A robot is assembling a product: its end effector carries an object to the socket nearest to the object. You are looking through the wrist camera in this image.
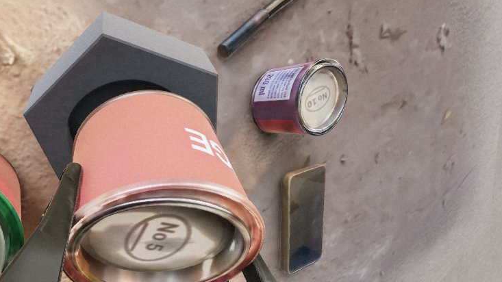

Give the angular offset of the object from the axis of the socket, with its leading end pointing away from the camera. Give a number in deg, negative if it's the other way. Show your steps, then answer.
If it were straight, the object would be seen about 41° from end-on
It's seen about 38° from end-on
Its back end leans 41 - 38 = 3° toward the camera, so its leading end points away from the camera
So: 3
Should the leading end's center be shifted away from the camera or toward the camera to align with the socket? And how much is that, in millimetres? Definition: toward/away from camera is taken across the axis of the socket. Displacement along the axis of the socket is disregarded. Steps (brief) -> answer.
Leading end at [145, 158], socket at [129, 141]
Gap along the axis ≈ 34.3 mm
Pushed straight in, it lands at [140, 124]
Its miss has a component of 15.5 px toward the camera
Scale that way ≈ 1.26 px/mm
Offset = 15.5 / 1.26 = 12.3 mm
So: Away, 12.3 mm
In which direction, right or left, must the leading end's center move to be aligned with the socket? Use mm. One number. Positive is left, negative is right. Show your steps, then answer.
Leading end at [145, 158], socket at [129, 141]
Gap along the axis ≈ 34.3 mm
Pushed straight in, it lands at [140, 124]
Its miss has a component of 12.5 px right
Scale that way ≈ 1.51 px/mm
Offset = 12.5 / 1.51 = 8.3 mm
So: 8.3
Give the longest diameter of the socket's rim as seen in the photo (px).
127 px
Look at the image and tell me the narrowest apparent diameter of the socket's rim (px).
105 px
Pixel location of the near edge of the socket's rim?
[121, 79]
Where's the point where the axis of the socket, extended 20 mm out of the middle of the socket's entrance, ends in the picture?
[131, 160]
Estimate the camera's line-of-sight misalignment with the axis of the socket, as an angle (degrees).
37 degrees
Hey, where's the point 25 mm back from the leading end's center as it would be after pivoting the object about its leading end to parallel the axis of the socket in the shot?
[149, 191]
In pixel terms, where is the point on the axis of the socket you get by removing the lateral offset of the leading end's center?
[132, 176]
